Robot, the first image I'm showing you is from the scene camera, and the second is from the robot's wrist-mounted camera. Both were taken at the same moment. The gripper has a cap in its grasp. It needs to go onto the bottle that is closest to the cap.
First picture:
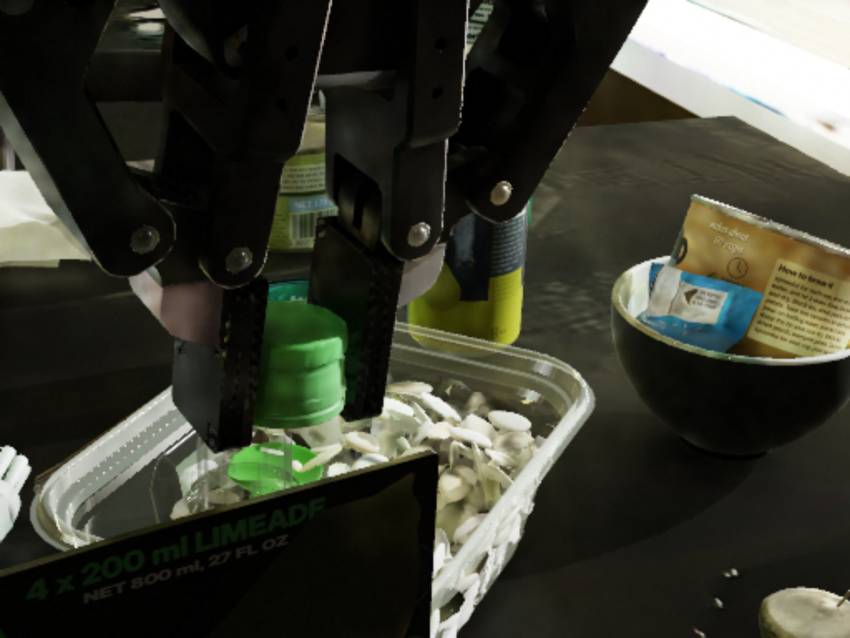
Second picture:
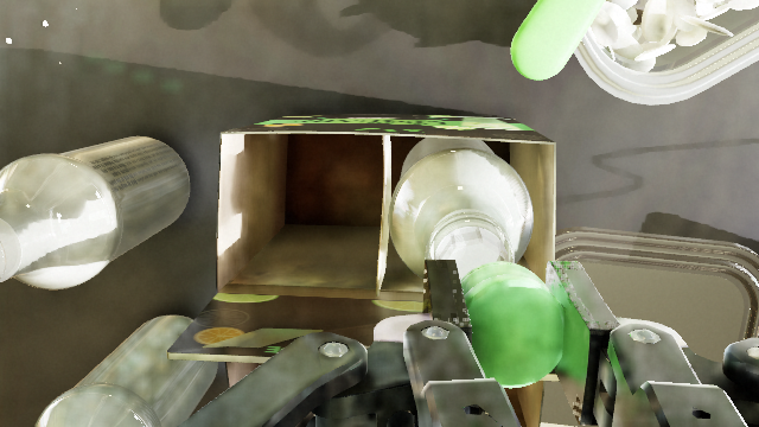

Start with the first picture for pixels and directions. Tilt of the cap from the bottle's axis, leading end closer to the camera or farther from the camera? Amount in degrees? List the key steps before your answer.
Leading end at (281, 402)
10 mm back along its center line: (282, 356)
If it were straight, that would be at (281, 358)
The difference has a component of 1.4 px farther from the camera
At about 2.25 px/mm, that's 1.4 / 2.25 = 0.6 mm
Its back end leans asin(0.6 / 10) = 3° that way, so its leading end points closer to the camera
Final answer: 3 degrees closer
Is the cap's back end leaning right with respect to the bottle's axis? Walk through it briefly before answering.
Leading end at (281, 402)
10 mm back along its center line: (282, 356)
If it were straight, that would be at (281, 358)
The difference has a component of 1.6 px right
At about 5.07 px/mm, that's 1.6 / 5.07 = 0.3 mm
Its back end leans asin(0.3 / 10) = 2° that way, so its leading end points left
Final answer: yes
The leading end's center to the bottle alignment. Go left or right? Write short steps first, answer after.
Leading end at (281, 402), bottle at (244, 437)
Gap along the axis ≈ 9.4 mm
Pushed straight on, it lands at (281, 443)
Its miss has a component of 37.1 px right
Scale that way ≈ 4.93 px/mm
Offset = 37.1 / 4.93 = 7.5 mm
Final answer: left
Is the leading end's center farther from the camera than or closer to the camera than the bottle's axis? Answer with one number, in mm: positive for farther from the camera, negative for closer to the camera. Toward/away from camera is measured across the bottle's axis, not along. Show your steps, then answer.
The first picture: leading end at (281, 402), bottle at (244, 437)
The second picture: leading end at (498, 311), bottle at (474, 275)
Let g be the gap along the axis, d the offset away from the first picture's camera, and s the offset to the right in the first picture
s ≈ 7.5 mm
In the first picture it looks 6.7 mm out along the axis: 0.87 g + 0.49 d - 0.01 s = 6.7
In the second picture it looks 9.6 mm out along the axis: 0.3 g - 0.7 d + 0.65 s = 9.6
Solving: g = 9.3 mm, d = -2.7 mm
Final answer: -2.7
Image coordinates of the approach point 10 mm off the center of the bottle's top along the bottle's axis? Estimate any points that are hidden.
(243, 394)
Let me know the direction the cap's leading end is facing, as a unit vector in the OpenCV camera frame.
[-0.06, 0.93, 0.36]
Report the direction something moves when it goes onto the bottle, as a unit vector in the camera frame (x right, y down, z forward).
[-0.04, 0.91, 0.42]
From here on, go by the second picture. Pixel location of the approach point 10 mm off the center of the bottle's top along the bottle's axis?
(477, 288)
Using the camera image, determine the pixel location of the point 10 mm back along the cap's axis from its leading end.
(505, 324)
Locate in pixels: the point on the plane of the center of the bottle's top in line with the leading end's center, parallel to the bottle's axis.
(494, 298)
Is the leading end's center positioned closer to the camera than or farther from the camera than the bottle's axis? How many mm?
7.2 mm farther
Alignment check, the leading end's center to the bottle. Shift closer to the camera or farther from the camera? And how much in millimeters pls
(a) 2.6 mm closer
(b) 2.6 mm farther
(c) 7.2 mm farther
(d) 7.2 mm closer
d
